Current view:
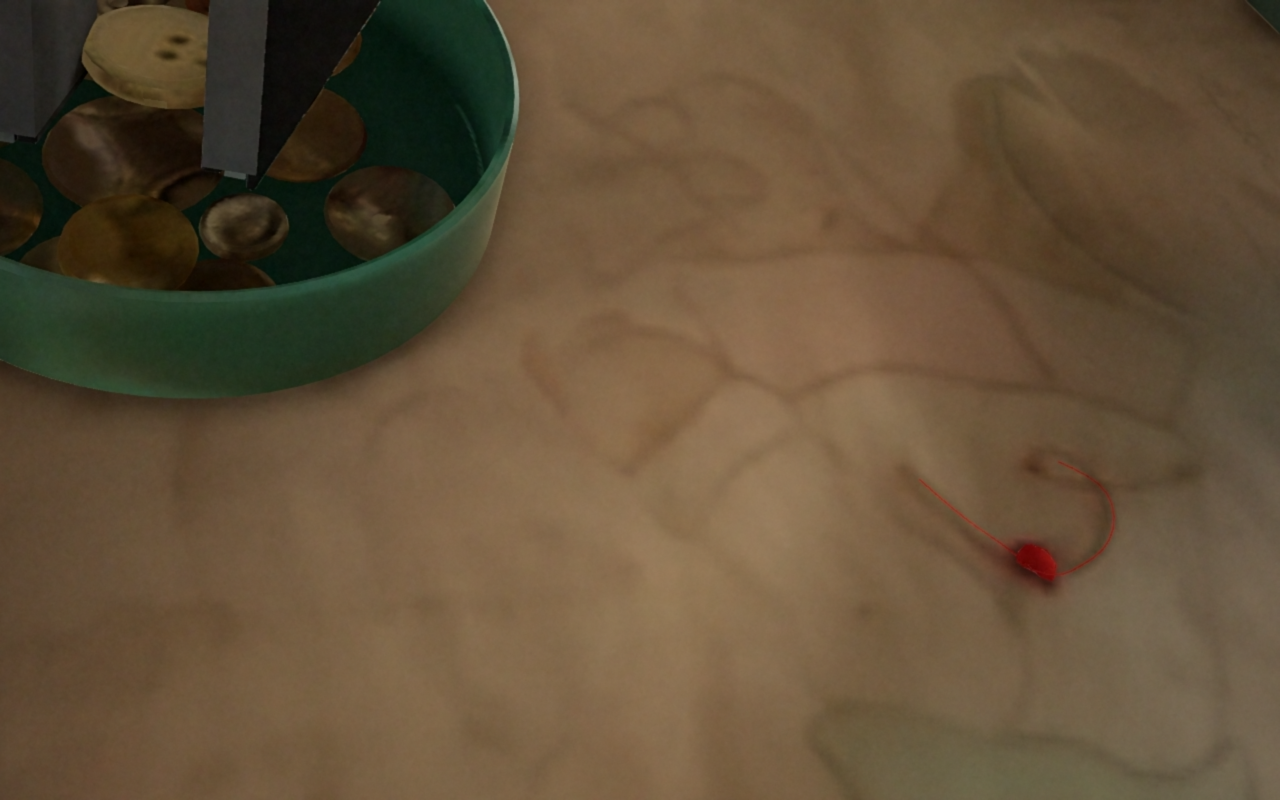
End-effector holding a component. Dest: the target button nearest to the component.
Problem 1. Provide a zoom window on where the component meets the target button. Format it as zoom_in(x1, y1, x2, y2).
zoom_in(0, 0, 410, 410)
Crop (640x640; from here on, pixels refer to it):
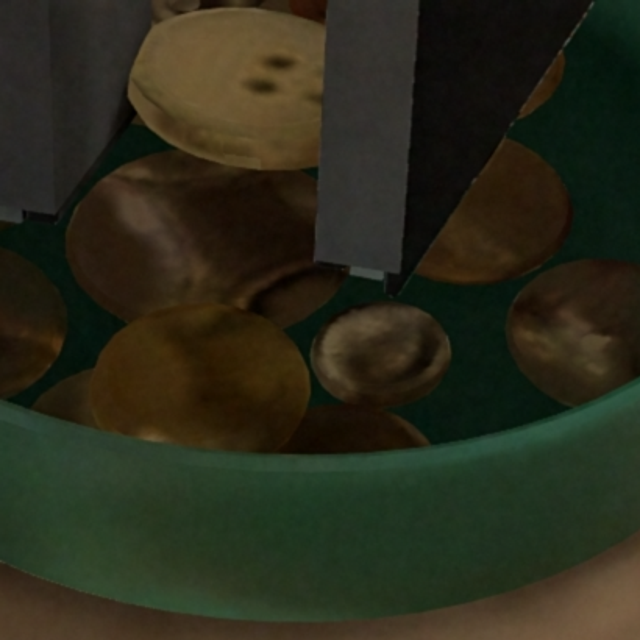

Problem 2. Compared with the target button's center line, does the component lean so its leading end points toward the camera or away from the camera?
Toward

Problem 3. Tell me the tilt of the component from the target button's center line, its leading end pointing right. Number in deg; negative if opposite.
-2

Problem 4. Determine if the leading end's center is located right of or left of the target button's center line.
Right

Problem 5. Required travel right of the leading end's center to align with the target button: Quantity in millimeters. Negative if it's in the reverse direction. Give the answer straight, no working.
-4.5

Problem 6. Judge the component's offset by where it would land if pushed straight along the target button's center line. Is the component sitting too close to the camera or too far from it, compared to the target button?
Too far

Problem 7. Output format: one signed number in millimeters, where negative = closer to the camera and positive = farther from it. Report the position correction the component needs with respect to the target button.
-3.7

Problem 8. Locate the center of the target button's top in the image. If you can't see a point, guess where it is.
[211, 231]

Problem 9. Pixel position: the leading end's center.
[260, 109]

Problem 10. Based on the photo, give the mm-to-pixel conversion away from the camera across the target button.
8.3

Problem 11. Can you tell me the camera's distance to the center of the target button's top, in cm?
18.7 cm

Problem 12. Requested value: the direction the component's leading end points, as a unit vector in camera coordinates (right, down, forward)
[-0.23, 0.67, 0.71]

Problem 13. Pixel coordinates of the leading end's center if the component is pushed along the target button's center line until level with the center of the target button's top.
[265, 200]

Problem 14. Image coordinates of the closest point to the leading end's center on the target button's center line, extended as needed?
[203, 140]
